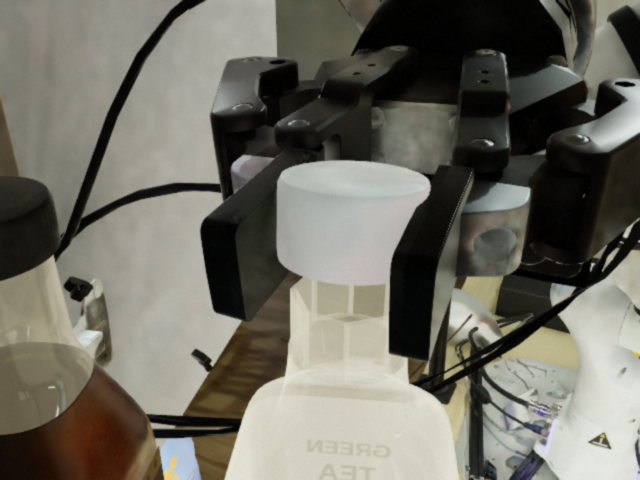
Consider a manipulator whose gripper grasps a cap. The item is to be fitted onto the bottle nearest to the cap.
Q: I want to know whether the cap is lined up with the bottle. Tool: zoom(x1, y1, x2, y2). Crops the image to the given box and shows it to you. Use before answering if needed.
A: zoom(190, 130, 460, 400)
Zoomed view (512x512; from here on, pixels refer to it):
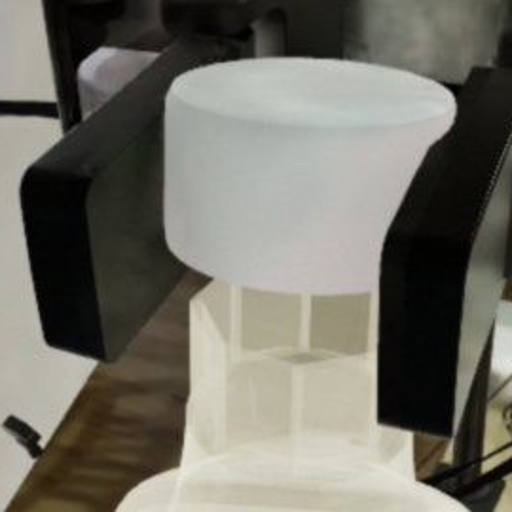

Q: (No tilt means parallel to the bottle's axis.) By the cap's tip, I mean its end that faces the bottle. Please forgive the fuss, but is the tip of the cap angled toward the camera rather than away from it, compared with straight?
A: Yes

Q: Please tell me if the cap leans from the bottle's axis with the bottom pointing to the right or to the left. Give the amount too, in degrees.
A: 1° left

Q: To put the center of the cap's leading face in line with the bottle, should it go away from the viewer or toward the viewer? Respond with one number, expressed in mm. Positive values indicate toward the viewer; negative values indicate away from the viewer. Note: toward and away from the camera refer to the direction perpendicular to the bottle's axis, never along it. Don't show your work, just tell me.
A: 2.3
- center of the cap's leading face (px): (304, 238)
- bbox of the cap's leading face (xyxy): [164, 192, 444, 295]
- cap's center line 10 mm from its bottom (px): (309, 149)
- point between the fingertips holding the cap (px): (229, 318)

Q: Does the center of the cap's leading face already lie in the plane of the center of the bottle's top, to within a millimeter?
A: no
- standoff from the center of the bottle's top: 7.4 mm
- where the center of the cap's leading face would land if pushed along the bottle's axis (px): (302, 296)
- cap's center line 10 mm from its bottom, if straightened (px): (307, 153)
